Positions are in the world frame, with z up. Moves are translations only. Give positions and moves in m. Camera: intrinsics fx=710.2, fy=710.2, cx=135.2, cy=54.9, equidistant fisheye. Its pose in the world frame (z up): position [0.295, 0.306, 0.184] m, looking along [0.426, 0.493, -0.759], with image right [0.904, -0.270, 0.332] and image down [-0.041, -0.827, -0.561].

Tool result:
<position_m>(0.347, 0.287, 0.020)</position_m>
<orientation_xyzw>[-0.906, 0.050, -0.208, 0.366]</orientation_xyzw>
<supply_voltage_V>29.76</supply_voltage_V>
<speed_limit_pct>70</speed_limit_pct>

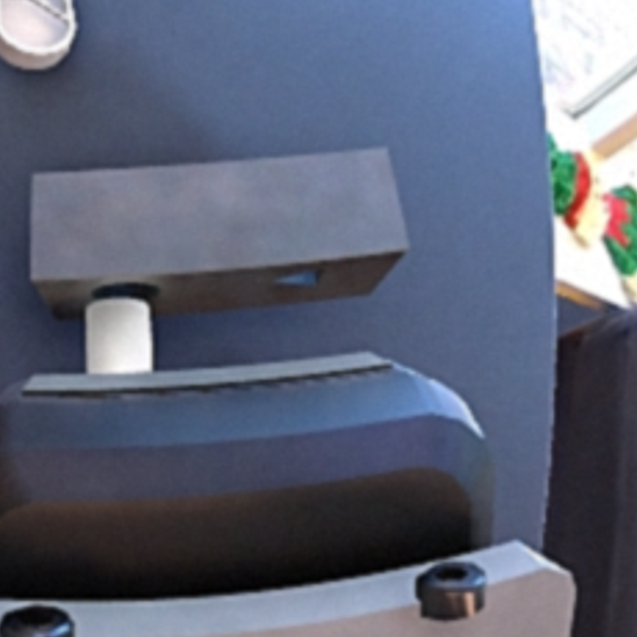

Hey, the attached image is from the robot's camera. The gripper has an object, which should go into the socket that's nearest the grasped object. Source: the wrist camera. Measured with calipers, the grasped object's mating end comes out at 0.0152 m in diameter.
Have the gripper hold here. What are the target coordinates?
(0.347, 0.287, 0.020)

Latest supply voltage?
29.76 V
